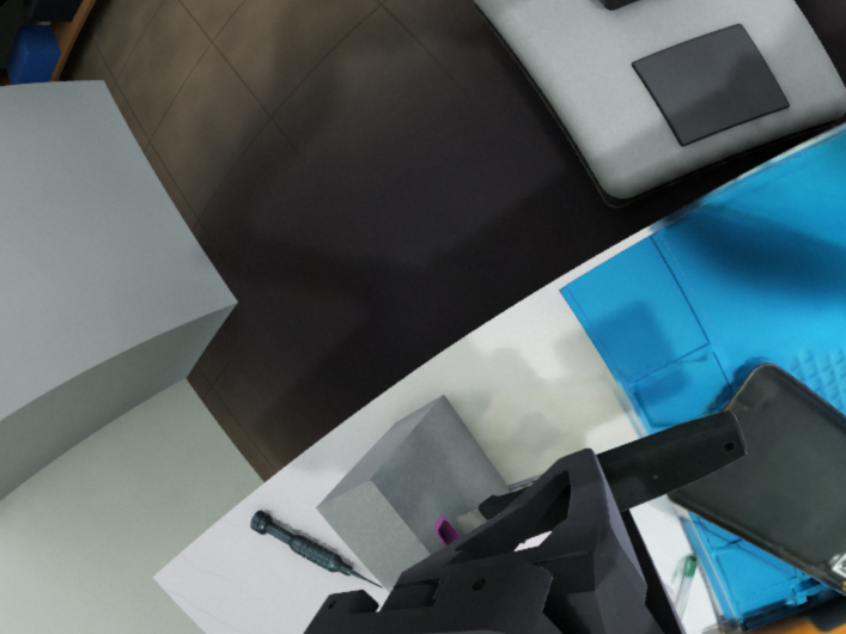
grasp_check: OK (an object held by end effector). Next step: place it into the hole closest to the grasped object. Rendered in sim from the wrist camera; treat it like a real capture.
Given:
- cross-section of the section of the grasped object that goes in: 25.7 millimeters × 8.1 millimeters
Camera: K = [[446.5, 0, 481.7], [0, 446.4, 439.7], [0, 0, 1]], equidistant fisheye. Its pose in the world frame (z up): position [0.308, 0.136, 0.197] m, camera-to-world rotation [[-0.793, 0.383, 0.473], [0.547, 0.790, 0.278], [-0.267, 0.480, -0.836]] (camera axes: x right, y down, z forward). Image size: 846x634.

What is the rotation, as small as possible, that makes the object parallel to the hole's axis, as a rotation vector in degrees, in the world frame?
[0, -2, 0]
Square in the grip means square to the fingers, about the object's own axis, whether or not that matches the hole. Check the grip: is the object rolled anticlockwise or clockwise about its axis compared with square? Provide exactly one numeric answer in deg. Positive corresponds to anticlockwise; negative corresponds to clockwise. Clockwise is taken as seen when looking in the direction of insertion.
6.2
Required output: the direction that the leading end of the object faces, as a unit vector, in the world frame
[1.00, 0.00, -0.03]
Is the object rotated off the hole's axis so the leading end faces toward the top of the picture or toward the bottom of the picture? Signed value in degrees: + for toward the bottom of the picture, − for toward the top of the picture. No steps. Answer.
-0.9
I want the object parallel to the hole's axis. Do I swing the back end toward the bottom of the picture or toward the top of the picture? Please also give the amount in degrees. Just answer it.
Up, 0.9°
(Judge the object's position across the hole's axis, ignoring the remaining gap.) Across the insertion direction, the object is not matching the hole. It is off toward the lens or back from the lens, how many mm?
Back from the lens, 4 mm.
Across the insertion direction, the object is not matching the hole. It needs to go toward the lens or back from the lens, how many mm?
Toward the lens, 4 mm.
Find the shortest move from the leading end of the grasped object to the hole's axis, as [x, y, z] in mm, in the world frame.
[0.0, 1.8, 6.2]
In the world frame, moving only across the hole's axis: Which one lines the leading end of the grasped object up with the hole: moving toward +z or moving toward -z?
+z
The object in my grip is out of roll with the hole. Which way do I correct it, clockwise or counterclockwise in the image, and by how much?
Clockwise, by 9.7°.
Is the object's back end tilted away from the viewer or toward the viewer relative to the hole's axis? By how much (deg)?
Toward, 1.2°
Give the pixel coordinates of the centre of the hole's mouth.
[459, 548]
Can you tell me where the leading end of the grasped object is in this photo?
[465, 534]
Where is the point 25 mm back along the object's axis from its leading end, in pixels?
[512, 518]
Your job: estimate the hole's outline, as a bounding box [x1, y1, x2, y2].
[436, 517, 480, 577]
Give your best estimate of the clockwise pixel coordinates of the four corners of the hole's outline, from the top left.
[444, 517], [480, 562], [473, 577], [436, 532]
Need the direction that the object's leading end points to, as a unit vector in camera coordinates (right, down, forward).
[-0.79, 0.37, 0.49]
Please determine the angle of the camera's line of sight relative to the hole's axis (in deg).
53.8°
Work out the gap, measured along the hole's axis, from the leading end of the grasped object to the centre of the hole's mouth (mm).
2 mm
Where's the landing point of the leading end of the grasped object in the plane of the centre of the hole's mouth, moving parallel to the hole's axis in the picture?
[461, 535]
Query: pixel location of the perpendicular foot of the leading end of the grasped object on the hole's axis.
[463, 546]
